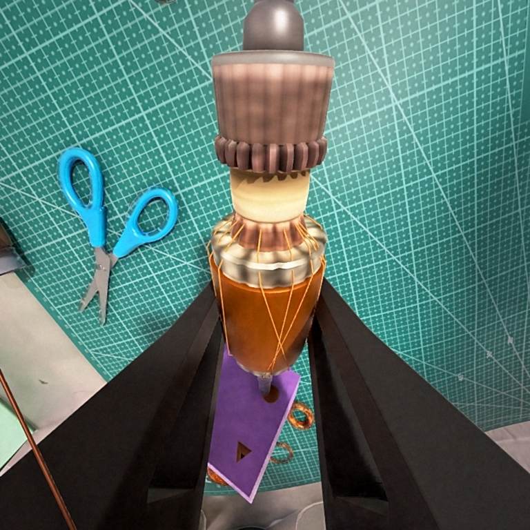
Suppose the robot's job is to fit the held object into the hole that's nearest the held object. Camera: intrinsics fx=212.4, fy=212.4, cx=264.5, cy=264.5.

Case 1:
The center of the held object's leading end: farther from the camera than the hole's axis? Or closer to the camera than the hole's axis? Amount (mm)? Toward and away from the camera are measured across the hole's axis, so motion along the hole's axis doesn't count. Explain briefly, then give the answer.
Leading end at (264, 389), hole at (270, 393)
Gap along the axis ≈ 0.6 mm
Pushed straight in, it lands at (264, 390)
Its miss has a component of 3.1 px farther from the camera
Scale that way ≈ 1.85 px/mm
Offset = 3.1 / 1.85 = 1.7 mm
So: 1.7 mm farther
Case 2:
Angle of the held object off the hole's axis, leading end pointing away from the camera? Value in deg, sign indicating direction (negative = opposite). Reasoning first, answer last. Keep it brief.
If it were straight, the held object would be seen about 21° from end-on
It's seen about 20° from end-on
Its back end leans 21 - 20 = 1° closer to the camera, so its leading end points farther from the camera
So: 1
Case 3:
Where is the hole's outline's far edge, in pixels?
(271, 385)
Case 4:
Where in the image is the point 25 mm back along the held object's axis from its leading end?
(265, 370)
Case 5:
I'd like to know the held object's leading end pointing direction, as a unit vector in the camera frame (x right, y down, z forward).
[-0.01, 0.77, 0.64]
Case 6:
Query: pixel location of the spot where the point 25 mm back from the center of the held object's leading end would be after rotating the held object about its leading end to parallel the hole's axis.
(265, 369)
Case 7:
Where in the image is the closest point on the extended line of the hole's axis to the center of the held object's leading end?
(270, 393)
